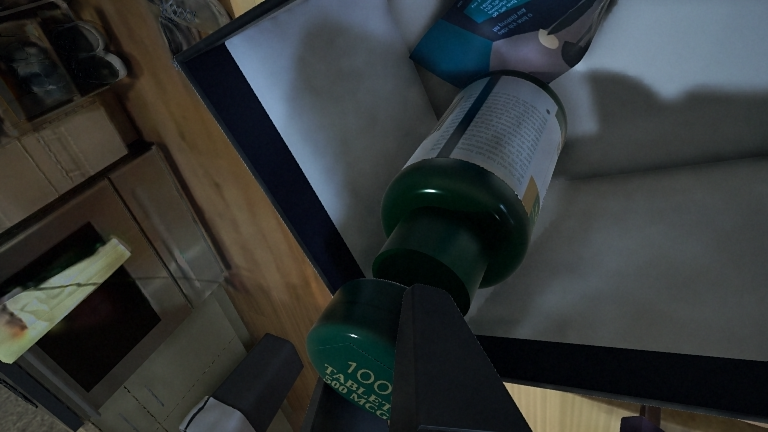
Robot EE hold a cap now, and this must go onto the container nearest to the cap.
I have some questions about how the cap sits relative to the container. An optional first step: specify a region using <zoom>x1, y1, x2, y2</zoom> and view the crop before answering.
<zoom>310, 220, 520, 430</zoom>
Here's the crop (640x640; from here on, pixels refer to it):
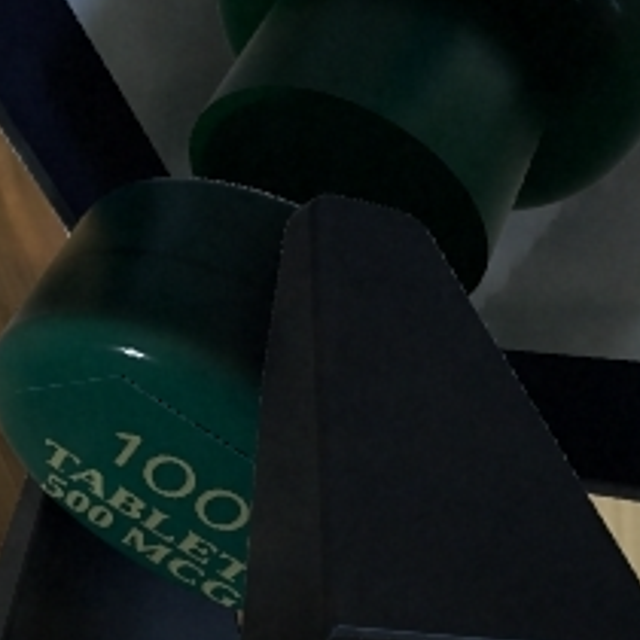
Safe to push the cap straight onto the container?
No. Move the cap 4 mm toward the camera. Then guide it straight on.
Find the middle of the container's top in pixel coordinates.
[332, 207]
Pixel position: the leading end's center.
[267, 327]
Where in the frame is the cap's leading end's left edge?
[81, 224]
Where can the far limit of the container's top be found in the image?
[290, 284]
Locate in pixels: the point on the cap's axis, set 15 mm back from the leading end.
[197, 466]
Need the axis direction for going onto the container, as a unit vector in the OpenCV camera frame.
[0.44, -0.61, 0.66]
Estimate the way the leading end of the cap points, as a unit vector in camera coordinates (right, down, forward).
[0.42, -0.61, 0.67]
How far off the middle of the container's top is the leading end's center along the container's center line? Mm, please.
13 mm
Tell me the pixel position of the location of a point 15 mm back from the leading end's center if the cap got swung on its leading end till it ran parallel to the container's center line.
[193, 465]
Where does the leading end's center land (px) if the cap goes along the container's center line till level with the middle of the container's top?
[321, 226]
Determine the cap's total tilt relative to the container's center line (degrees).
1°
